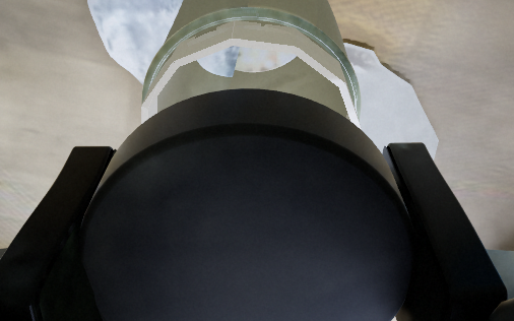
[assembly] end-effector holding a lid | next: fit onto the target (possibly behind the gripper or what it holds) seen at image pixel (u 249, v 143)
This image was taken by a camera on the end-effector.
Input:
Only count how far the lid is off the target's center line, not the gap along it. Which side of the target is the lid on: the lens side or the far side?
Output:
the far side
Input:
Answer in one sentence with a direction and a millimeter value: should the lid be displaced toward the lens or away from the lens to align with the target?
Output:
It should be displaced 3.3 mm toward the lens.
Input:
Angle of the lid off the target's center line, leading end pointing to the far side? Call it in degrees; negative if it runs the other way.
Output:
6
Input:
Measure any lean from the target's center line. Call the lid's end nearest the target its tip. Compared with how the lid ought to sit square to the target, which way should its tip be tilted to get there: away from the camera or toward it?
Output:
Toward it
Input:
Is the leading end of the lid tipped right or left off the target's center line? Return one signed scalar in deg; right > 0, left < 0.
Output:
-1
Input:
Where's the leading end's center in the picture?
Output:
(249, 224)
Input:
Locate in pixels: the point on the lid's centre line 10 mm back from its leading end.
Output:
(248, 263)
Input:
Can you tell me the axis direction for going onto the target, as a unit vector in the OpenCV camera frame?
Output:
[0.02, -0.58, 0.82]
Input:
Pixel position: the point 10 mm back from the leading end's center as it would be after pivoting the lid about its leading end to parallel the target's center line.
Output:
(247, 268)
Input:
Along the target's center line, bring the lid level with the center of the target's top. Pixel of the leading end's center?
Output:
(252, 157)
